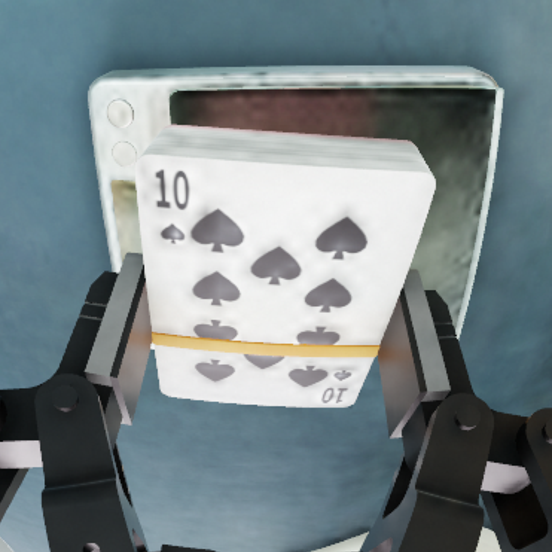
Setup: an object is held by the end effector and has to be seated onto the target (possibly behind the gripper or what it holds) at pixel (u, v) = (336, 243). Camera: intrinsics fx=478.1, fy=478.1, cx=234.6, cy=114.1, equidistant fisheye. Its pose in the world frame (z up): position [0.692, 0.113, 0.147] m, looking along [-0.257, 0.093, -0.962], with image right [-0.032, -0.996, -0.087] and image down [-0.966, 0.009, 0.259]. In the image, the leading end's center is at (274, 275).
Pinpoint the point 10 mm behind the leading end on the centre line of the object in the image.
(273, 303)
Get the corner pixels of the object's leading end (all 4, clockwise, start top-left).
(154, 122), (423, 140), (351, 367), (171, 356)
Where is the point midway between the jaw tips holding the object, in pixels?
(270, 295)
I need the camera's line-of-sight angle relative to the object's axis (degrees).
45
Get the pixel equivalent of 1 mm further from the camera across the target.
2.7
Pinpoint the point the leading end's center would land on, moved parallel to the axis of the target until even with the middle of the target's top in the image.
(275, 231)
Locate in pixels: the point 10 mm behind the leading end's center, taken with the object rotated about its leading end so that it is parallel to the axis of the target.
(273, 297)
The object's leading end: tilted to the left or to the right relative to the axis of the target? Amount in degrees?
1 degree right
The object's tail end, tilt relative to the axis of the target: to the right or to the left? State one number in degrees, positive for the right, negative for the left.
-1
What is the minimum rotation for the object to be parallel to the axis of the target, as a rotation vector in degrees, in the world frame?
[0, 11, 0]
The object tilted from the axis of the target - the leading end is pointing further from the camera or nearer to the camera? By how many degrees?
11 degrees nearer
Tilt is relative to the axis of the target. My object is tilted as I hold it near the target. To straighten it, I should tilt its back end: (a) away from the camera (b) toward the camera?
b
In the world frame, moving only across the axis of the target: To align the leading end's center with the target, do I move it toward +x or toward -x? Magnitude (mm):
4.3 mm -x
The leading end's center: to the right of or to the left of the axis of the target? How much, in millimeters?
18.4 mm left
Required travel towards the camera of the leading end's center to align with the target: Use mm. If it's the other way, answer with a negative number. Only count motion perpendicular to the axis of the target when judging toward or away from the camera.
-6.4
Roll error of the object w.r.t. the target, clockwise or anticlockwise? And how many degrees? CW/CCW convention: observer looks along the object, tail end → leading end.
5 degrees clockwise
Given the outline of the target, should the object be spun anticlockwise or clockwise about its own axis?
Anticlockwise
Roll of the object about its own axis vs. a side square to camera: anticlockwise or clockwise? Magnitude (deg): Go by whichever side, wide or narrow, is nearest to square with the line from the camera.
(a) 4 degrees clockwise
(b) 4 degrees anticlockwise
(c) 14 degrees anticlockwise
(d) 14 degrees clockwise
a
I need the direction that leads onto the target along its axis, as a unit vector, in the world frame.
[0.00, 0.00, -1.00]
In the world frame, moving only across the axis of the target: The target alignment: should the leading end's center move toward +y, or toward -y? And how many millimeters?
19.0 mm -y
